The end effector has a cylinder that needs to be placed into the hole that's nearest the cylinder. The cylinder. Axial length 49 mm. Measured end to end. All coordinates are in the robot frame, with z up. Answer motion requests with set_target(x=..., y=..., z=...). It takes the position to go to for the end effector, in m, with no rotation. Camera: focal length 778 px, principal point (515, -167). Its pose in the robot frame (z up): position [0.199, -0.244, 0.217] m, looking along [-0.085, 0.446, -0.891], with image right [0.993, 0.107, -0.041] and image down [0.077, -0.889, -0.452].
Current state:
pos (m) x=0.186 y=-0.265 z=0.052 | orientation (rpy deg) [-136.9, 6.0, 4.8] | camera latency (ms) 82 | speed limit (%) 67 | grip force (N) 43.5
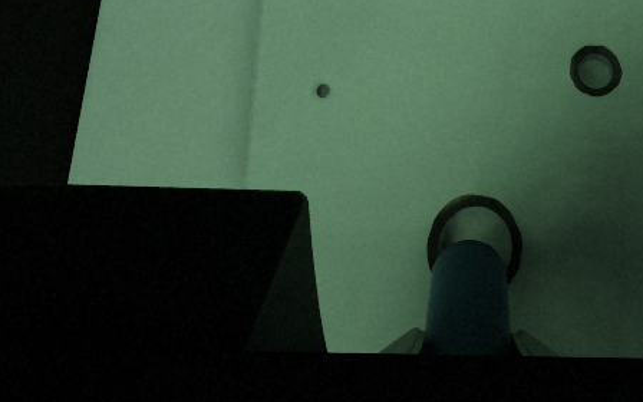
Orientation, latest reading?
[-136.9, 6.0, 4.8]
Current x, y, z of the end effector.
x=0.186 y=-0.265 z=0.052
